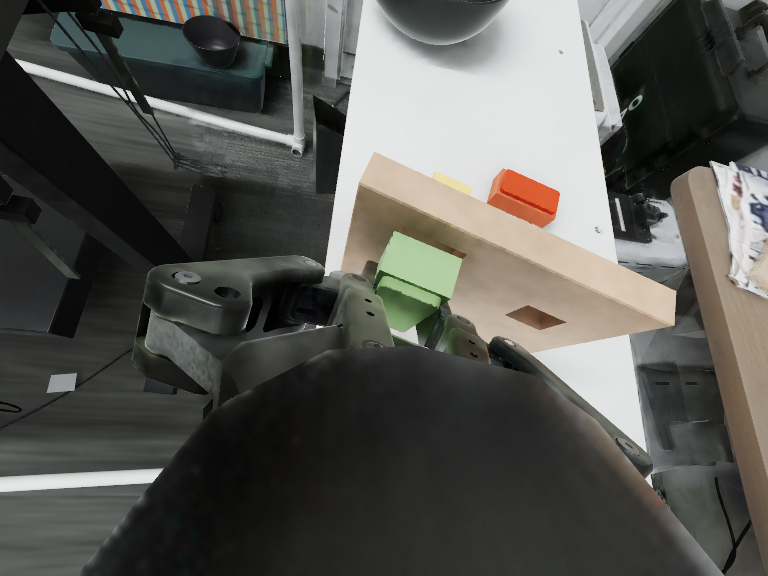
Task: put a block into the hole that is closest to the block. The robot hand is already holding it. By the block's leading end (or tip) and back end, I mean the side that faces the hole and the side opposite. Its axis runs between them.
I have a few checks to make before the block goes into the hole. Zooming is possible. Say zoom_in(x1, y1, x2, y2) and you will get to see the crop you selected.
zoom_in(350, 190, 540, 380)
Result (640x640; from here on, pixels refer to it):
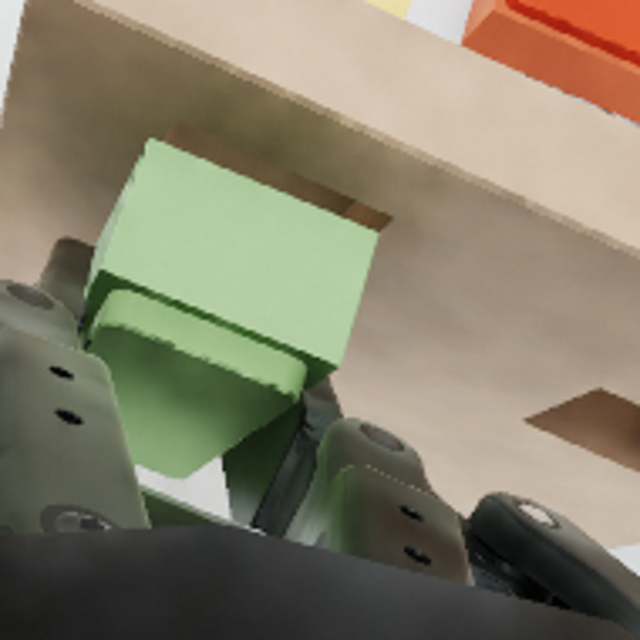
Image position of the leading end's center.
(197, 273)
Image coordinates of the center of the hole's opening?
(218, 254)
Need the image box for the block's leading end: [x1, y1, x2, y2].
[67, 136, 380, 368]
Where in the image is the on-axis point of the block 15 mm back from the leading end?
(167, 360)
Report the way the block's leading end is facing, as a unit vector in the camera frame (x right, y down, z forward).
[0.32, -0.88, 0.35]
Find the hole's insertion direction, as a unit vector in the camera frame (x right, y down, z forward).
[0.35, -0.87, 0.35]
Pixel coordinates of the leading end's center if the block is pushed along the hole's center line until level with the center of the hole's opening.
(216, 224)
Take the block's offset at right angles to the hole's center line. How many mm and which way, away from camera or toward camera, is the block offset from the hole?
9.7 mm toward the camera.
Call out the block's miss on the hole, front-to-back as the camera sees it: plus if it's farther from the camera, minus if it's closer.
-9.7 mm
